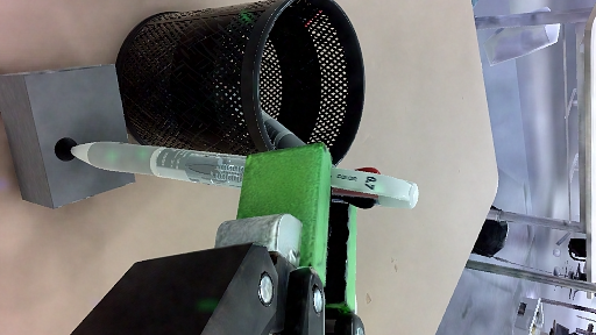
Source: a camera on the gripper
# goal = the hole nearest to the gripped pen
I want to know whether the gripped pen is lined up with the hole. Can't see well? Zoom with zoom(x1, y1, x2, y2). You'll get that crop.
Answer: zoom(20, 90, 140, 210)
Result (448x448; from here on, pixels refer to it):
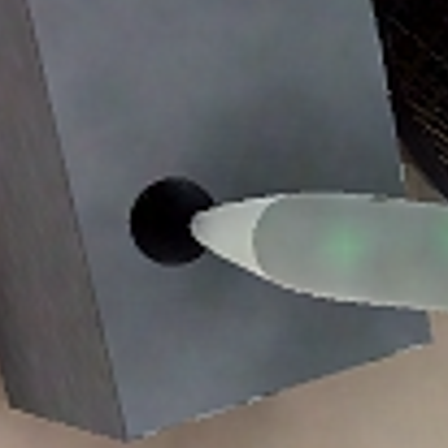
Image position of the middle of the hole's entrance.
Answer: (174, 221)
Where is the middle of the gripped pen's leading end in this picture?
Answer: (203, 226)
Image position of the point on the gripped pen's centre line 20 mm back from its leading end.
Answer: (321, 242)
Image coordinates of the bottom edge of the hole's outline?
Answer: (167, 266)
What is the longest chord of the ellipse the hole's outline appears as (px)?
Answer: 90
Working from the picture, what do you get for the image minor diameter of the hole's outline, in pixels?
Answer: 87
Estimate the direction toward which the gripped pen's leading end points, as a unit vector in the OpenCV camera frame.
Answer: [-0.84, -0.10, 0.53]
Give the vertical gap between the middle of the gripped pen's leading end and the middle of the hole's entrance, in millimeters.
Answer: 6.5
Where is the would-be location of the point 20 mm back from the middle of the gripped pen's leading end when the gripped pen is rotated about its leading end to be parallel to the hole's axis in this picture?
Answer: (303, 241)
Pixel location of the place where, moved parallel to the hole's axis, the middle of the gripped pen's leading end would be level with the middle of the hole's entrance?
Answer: (173, 222)
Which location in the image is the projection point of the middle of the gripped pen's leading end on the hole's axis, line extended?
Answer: (204, 226)
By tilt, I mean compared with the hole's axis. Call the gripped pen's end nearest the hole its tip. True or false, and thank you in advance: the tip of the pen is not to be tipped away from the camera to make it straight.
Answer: False
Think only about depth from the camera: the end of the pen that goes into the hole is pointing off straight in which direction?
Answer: Toward the camera
